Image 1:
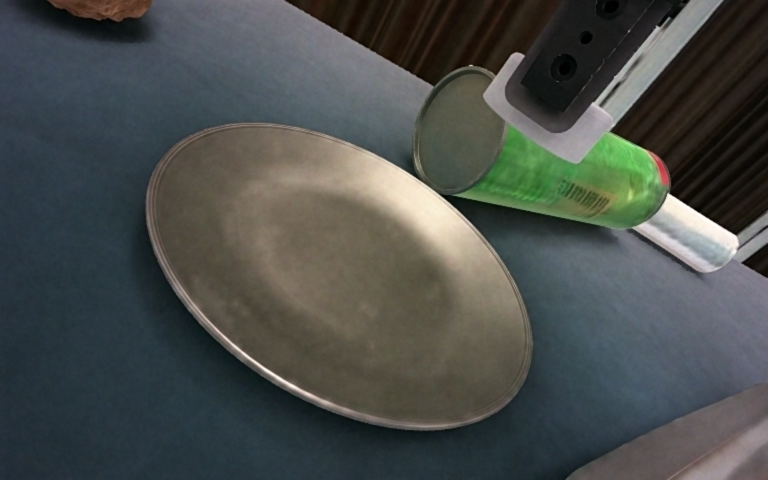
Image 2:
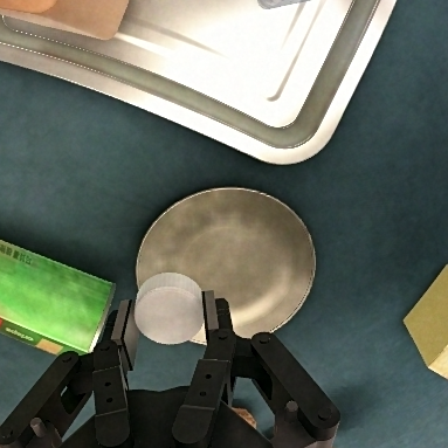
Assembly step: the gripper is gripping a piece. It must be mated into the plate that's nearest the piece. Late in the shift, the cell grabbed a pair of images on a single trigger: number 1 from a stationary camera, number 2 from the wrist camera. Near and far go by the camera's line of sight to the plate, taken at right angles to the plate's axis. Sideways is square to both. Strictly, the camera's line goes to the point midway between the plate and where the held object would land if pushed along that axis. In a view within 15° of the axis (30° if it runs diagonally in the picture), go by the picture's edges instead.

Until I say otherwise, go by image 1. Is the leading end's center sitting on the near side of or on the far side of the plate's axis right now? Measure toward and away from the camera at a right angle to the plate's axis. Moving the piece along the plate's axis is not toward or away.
Far side
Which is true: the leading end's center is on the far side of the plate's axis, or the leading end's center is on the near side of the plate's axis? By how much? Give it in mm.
Far side, 34 mm
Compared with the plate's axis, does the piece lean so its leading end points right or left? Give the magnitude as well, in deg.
Left, 1°
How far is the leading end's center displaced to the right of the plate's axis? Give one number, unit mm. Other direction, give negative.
+24
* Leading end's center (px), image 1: [530, 128]
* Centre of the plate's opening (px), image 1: [369, 234]
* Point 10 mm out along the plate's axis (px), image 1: [383, 212]
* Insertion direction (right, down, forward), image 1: [-0.47, 0.72, 0.52]
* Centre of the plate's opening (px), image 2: [227, 276]
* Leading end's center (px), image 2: [170, 301]
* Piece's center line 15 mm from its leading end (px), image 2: [169, 316]
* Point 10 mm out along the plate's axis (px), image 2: [228, 284]
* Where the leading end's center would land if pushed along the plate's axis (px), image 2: [172, 260]
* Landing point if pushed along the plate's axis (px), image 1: [448, 236]
